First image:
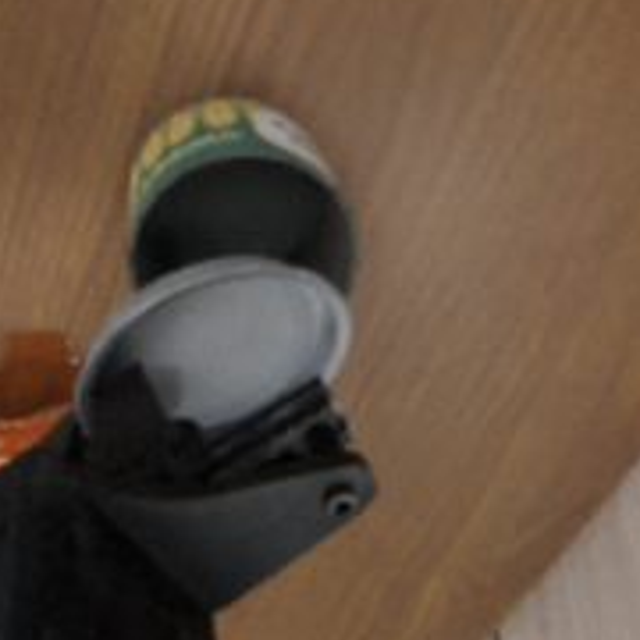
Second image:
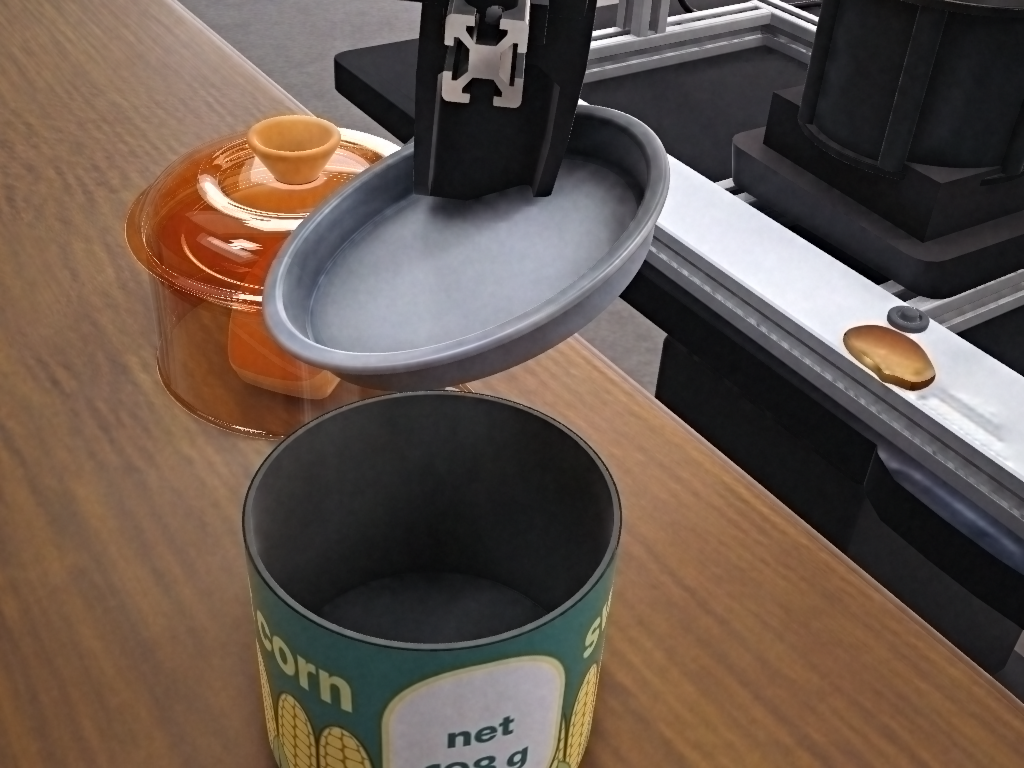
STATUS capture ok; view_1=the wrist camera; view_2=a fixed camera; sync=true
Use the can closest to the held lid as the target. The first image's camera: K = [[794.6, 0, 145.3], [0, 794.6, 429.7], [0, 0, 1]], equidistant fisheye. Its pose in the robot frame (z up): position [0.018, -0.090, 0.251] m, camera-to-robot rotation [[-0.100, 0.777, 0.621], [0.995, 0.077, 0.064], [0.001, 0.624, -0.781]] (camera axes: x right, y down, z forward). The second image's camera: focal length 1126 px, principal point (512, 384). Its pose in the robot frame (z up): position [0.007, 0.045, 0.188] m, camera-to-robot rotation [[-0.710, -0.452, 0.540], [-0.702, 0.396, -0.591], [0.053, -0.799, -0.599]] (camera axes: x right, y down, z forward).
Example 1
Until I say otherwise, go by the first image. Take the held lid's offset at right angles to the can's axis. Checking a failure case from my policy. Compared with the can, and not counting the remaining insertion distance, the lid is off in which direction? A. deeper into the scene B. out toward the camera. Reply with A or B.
A
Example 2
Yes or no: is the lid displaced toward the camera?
No
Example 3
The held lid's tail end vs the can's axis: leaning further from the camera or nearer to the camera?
further
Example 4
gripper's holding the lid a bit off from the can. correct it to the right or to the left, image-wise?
to the right
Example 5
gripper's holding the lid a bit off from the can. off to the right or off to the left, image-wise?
to the left
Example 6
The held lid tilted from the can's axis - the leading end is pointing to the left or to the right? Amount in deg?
13° left
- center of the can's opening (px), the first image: (245, 260)
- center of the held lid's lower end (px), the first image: (207, 351)
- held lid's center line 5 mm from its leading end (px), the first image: (214, 366)
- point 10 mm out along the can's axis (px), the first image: (249, 277)
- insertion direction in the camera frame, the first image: [0.00, -0.62, 0.78]
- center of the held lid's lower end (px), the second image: (476, 264)
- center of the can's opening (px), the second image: (434, 504)
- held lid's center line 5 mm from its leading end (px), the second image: (465, 239)
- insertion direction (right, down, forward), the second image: [-0.05, 0.80, 0.60]
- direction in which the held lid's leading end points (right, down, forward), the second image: [0.33, 0.72, 0.60]
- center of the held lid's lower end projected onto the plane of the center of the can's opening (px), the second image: (468, 458)
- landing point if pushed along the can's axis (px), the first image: (197, 271)
